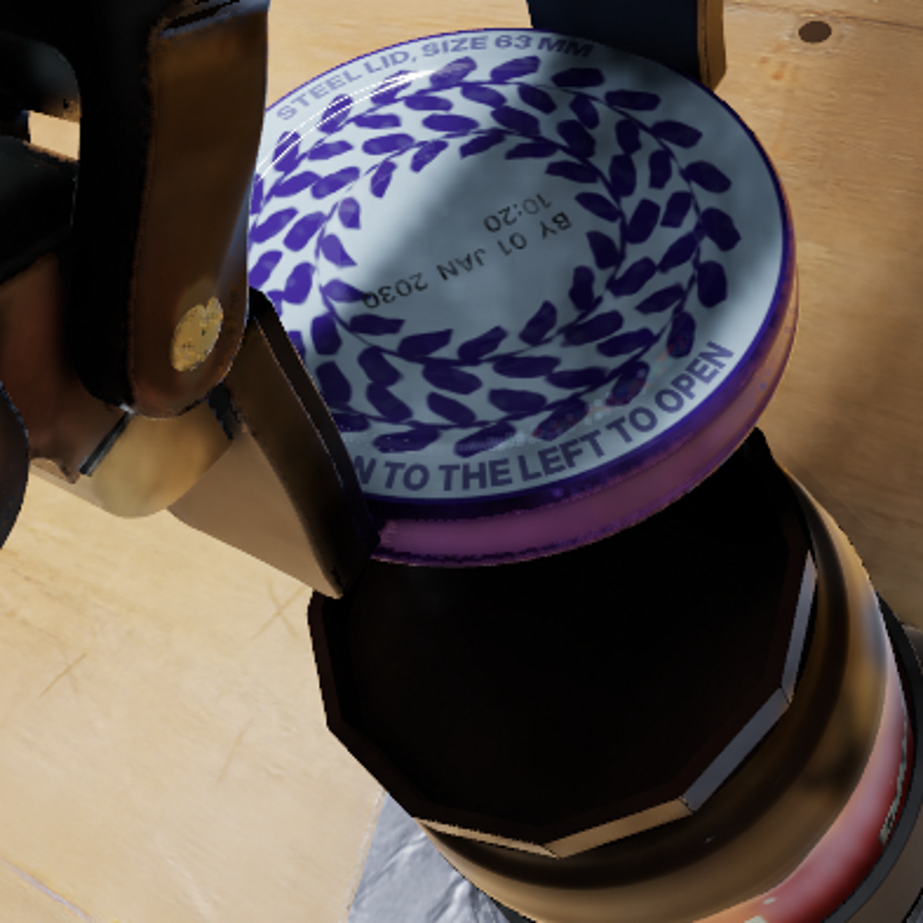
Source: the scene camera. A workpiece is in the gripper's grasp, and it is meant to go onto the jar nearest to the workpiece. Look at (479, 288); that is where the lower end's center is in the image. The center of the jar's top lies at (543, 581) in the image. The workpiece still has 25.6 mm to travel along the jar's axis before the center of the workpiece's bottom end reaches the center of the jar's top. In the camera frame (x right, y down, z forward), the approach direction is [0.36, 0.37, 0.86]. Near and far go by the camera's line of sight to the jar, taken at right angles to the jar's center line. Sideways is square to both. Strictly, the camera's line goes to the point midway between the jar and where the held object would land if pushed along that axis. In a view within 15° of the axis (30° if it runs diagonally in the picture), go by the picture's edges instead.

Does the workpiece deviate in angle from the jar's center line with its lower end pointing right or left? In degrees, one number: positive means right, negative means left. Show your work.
Lower end at (479, 288)
10 mm back along its center line: (466, 225)
If it were straight, that would be at (443, 233)
The difference has a component of 22.8 px right
At about 10.04 px/mm, that's 22.8 / 10.04 = 2.3 mm
Its rear end leans asin(2.3 / 10) = 13° that way, so its lower end points left
So: -13
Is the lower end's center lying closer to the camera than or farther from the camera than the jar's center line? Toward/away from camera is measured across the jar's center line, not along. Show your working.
Lower end at (479, 288), jar at (543, 581)
Gap along the axis ≈ 25.6 mm
Pushed straight on, it lands at (555, 405)
Its miss has a component of 135.3 px farther from the camera
Scale that way ≈ 7.23 px/mm
Offset = 135.3 / 7.23 = 18.7 mm
So: farther
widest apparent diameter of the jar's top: 521 px
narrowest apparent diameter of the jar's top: 455 px
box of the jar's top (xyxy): [308, 357, 801, 839]
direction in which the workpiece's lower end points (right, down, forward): [0.13, 0.45, 0.88]
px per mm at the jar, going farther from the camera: 7.7
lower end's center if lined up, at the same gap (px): (459, 483)
